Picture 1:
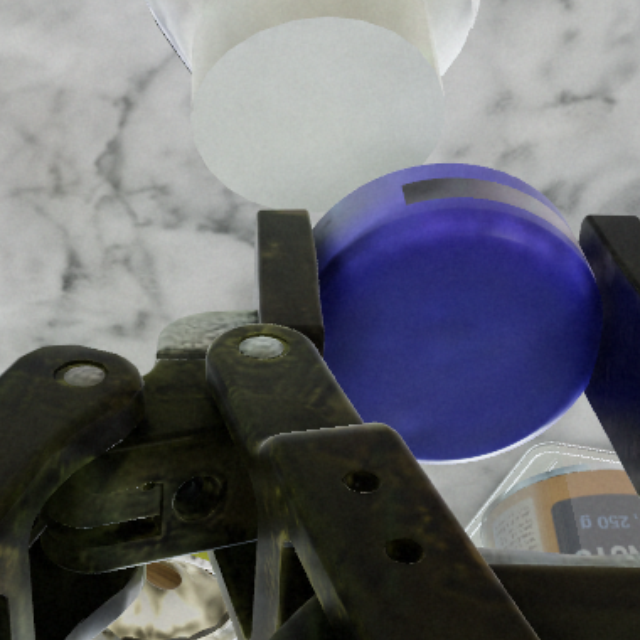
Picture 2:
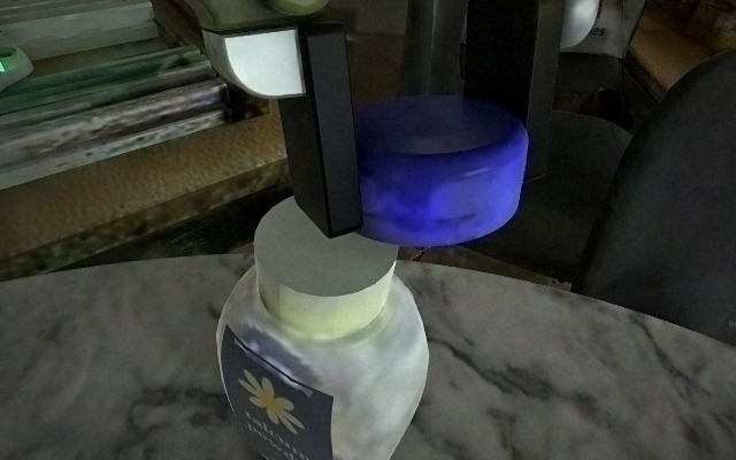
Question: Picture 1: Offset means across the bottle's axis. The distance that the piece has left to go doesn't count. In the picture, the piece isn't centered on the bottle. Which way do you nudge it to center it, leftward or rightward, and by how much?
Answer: Leftward, 13.3 mm

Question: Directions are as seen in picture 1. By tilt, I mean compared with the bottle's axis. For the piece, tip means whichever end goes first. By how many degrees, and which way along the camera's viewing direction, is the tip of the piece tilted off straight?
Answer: 16° away from the camera

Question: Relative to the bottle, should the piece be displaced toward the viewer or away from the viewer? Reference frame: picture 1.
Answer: Toward the viewer

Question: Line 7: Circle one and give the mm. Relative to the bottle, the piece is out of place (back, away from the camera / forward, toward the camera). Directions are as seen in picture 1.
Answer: Back, away from the camera, 16.2 mm

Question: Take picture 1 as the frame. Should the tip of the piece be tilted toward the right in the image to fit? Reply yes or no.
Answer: yes

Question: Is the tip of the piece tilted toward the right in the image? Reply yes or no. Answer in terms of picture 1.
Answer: no

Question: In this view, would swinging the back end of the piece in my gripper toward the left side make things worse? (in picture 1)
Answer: No
